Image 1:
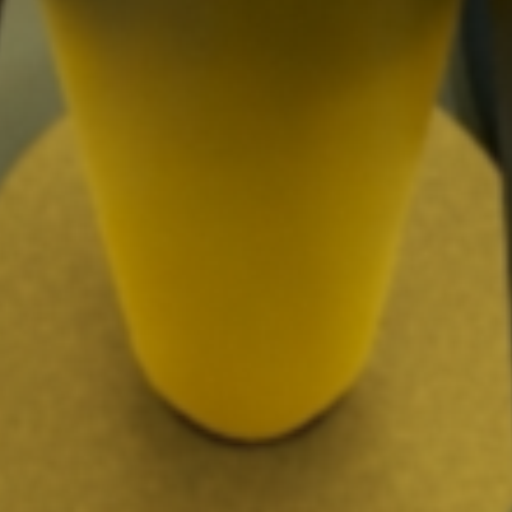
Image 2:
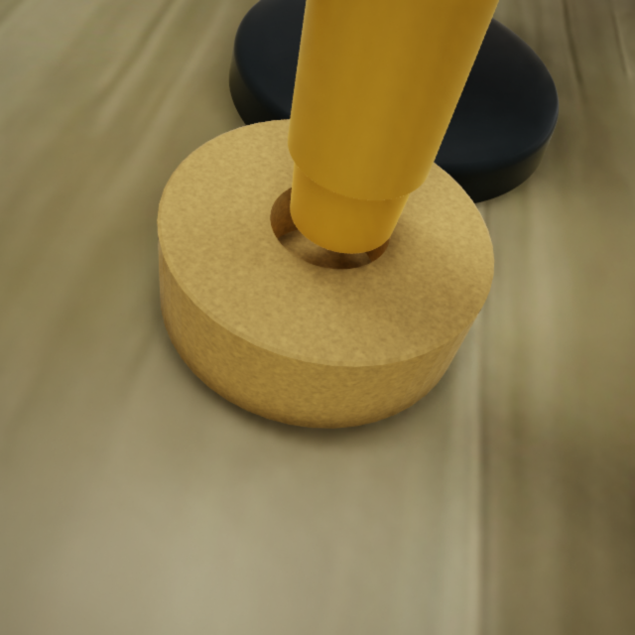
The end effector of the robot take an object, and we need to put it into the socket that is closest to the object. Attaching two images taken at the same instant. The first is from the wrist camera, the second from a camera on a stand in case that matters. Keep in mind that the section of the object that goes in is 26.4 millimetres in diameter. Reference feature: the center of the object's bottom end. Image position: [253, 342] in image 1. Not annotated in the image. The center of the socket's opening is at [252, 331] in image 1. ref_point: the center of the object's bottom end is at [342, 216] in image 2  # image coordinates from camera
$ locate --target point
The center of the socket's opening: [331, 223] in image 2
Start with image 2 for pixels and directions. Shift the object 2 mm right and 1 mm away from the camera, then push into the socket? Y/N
No. That move goes the wrong way. Shift the object 2 mm left and 1 mm away from the camera. Then guide it straight in.
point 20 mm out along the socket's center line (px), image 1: [251, 289]
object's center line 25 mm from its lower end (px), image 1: [253, 289]
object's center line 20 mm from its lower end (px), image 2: [360, 146]
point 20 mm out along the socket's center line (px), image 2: [347, 155]
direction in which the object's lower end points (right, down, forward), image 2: [-0.16, 0.61, 0.78]
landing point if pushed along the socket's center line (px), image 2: [338, 228]
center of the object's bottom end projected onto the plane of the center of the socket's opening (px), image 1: [253, 349]
